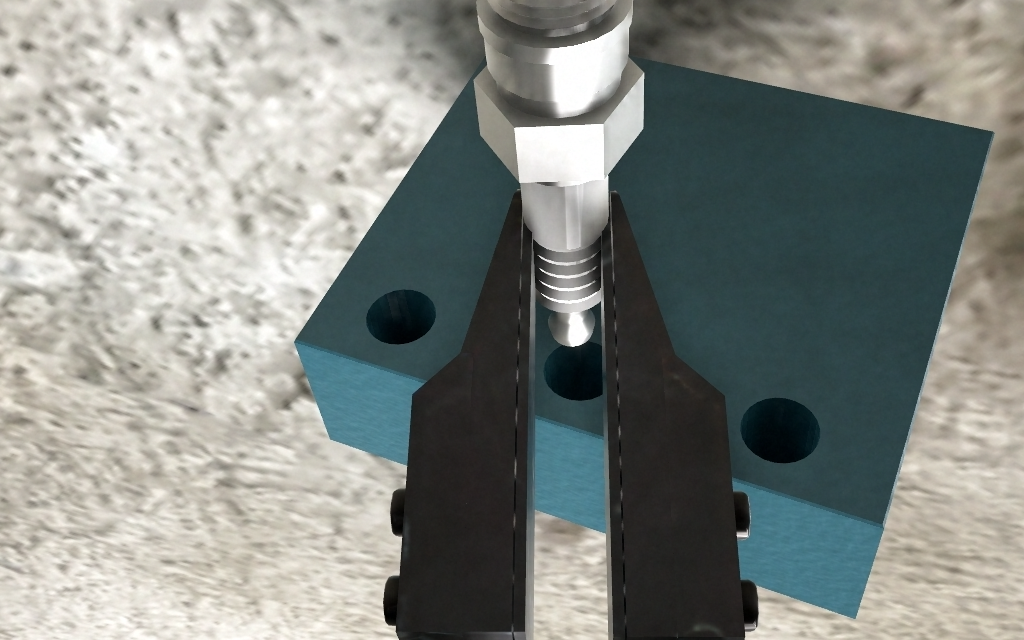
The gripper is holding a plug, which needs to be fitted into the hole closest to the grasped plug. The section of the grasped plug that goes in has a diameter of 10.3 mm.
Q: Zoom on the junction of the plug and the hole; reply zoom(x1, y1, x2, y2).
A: zoom(390, 150, 790, 550)
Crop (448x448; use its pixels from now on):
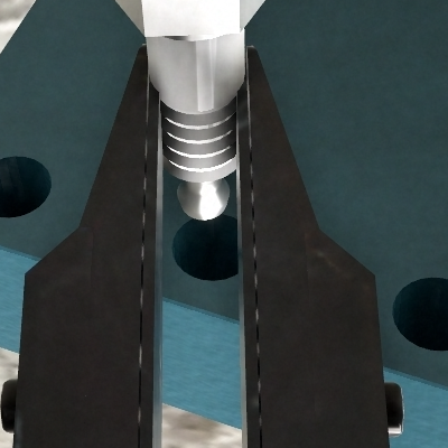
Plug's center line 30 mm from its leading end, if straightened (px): [190, 24]
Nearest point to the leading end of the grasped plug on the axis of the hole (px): [208, 171]
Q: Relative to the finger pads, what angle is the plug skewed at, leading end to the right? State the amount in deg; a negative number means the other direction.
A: 2
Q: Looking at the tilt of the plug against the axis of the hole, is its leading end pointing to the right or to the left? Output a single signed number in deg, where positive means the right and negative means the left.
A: -1
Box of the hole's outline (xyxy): [171, 213, 255, 280]
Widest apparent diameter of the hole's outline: 84 px
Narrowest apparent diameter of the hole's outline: 67 px
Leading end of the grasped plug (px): [204, 202]
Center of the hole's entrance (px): [213, 246]
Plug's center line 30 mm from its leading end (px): [194, 22]
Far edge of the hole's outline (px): [211, 213]
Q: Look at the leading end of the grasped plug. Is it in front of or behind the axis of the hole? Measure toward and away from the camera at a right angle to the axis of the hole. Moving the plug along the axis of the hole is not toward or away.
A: In front
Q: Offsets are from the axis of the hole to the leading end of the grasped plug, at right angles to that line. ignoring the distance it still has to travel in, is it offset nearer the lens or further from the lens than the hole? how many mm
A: nearer the lens, 4.7 mm
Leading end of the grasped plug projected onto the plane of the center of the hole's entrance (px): [209, 276]
